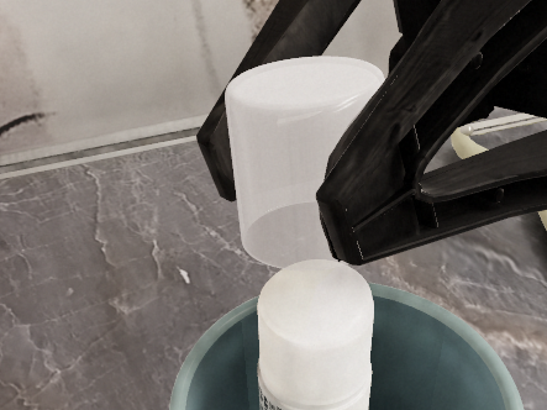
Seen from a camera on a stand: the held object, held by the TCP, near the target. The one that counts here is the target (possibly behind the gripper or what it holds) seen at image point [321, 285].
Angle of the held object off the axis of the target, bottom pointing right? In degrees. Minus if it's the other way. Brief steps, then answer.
Bottom at (313, 232)
20 mm back along its center line: (306, 125)
If it were straight, that would be at (313, 137)
The difference has a component of 7.4 px left
At about 6.28 px/mm, that's 7.4 / 6.28 = 1.2 mm
Its top leans asin(1.2 / 20) = 3° that way, so its bottom points right
Answer: 3
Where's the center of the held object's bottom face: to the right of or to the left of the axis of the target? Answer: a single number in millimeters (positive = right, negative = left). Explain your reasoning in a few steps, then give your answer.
Bottom at (313, 232), target at (321, 285)
Gap along the axis ≈ 17.7 mm
Pushed straight on, it lands at (313, 301)
Its miss has a component of 8.5 px left
Scale that way ≈ 5.16 px/mm
Offset = 8.5 / 5.16 = 1.6 mm
Answer: -1.6
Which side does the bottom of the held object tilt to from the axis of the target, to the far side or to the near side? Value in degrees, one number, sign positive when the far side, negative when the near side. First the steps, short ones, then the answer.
If it were straight, the held object would be seen about 49° from end-on
It's seen about 61° from end-on
Its top leans 61 - 49 = 12° to the far side, so its bottom points to the near side
Answer: -12
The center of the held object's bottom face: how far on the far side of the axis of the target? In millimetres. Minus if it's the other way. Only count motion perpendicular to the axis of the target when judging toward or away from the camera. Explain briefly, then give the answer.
Bottom at (313, 232), target at (321, 285)
Gap along the axis ≈ 17.7 mm
Pushed straight on, it lands at (313, 301)
Its miss has a component of 16.5 px to the near side
Scale that way ≈ 3.66 px/mm
Offset = 16.5 / 3.66 = 4.5 mm
Answer: -4.5
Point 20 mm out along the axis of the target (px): (322, 206)
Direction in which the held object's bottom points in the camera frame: [0.13, 0.84, 0.52]
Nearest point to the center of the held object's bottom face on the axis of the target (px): (322, 216)
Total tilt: 12 deg
